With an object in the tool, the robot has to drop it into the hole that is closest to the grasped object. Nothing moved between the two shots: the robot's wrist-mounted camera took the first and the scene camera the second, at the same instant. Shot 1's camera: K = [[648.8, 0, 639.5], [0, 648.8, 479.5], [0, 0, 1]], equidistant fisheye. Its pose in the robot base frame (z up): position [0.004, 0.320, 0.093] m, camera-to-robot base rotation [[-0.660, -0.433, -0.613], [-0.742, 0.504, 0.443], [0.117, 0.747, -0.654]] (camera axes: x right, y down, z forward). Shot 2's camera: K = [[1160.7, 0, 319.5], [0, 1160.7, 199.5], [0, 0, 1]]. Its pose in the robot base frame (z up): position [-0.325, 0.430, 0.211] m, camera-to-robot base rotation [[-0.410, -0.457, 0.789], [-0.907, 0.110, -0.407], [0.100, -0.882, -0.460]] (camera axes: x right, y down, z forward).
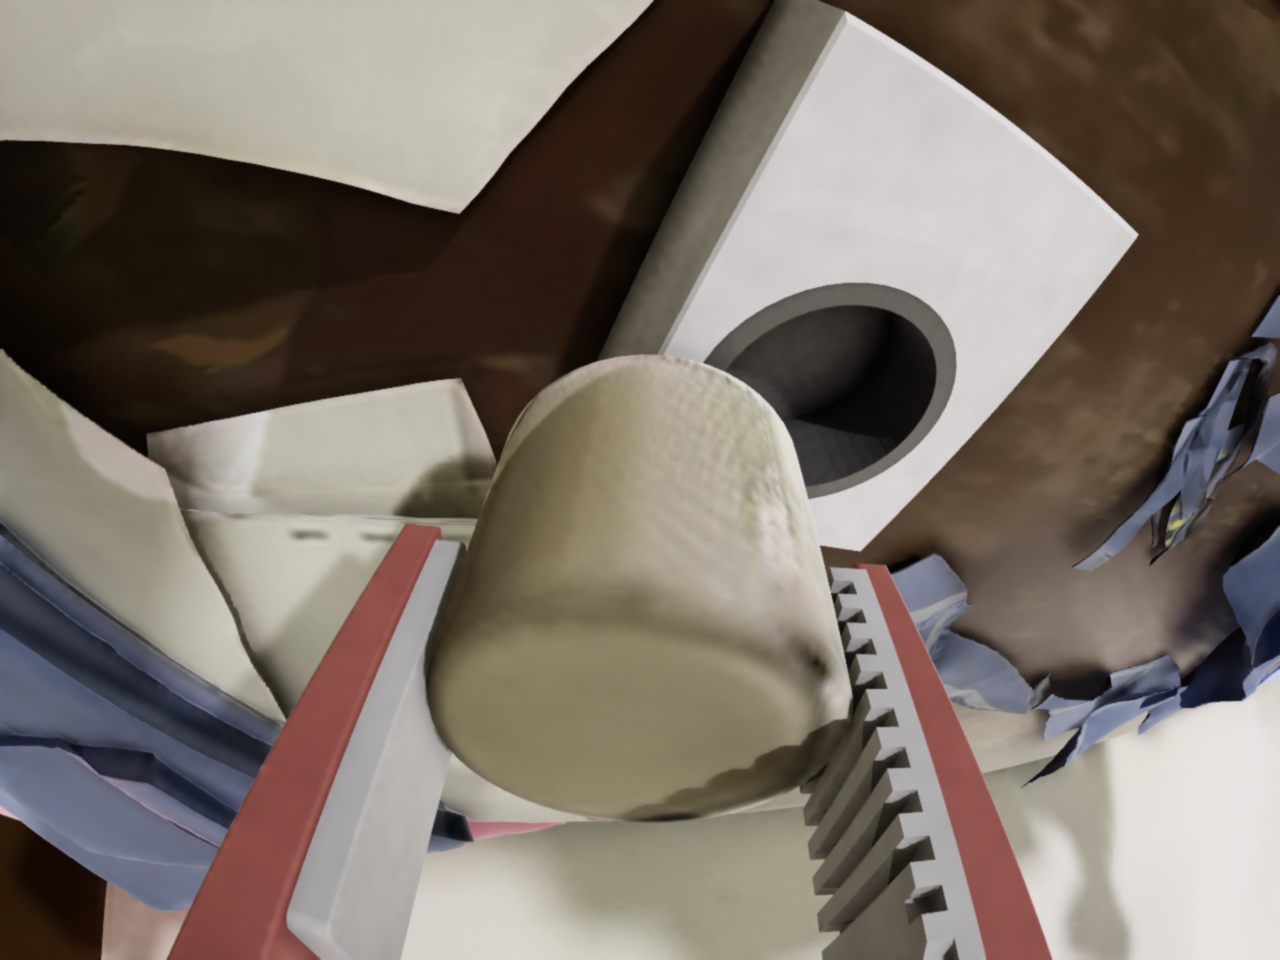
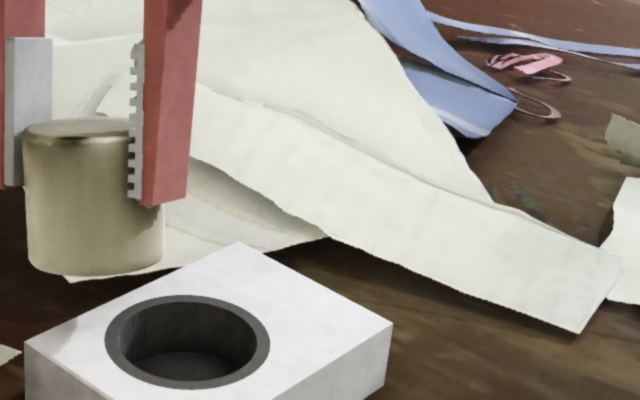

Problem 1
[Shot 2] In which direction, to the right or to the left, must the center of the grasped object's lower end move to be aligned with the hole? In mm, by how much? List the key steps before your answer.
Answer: Leading end at (97, 258), hole at (188, 339)
Gap along the axis ≈ 16.0 mm
Pushed straight in, it lands at (97, 306)
Its miss has a component of 92.2 px to the left
Scale that way ≈ 3.56 px/mm
Offset = 92.2 / 3.56 = 25.9 mm
Answer: Right, 25.9 mm
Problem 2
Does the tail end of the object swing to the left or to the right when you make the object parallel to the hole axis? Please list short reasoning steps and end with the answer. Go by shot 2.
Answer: Leading end at (97, 258)
30 mm back along its center line: (93, 154)
If it were straight, that would be at (99, 163)
The difference has a component of 6.8 px to the left
At about 3.72 px/mm, that's 6.8 / 3.72 = 1.8 mm
Its tail end leans asin(1.8 / 30) = 3° that way, so its leading end points to the right
Answer: Right
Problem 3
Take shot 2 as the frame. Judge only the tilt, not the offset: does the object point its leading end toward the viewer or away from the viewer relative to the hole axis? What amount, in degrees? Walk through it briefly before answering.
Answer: If it were straight, the object would be seen about 59° from end-on
It's seen about 74° from end-on
Its tail end leans 74 - 59 = 15° away from the viewer, so its leading end points toward the viewer
Answer: Toward, 15°
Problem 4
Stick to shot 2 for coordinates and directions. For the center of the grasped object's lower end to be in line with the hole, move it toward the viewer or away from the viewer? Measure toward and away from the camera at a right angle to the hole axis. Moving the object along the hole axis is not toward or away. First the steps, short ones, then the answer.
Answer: Shot 2: leading end at (97, 258), hole at (188, 339)
Shot 1: leading end at (649, 483), hole at (826, 407)
Let g be the gap along the axis, d the offset away from shot 2's camera, and s the offset to the right in shot 2
s ≈ -25.9 mm
In shot 2 it looks 21.5 mm out along the axis: 0.82 g + 0.57 d + 0.03 s = 21.5
In shot 1 it looks -0.6 mm out along the axis: 0.74 g - 0.67 d + 0.06 s = -0.6
Solving: g = 15.9 mm, d = 16.2 mm
Answer: Toward
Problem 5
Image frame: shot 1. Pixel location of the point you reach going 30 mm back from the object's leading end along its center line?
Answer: (639, 676)
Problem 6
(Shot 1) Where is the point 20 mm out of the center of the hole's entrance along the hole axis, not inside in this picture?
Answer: (869, 504)
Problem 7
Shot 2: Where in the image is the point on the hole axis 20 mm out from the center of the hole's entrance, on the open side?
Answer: (191, 278)
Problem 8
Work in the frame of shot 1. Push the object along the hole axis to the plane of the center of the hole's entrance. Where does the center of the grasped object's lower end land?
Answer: (635, 400)
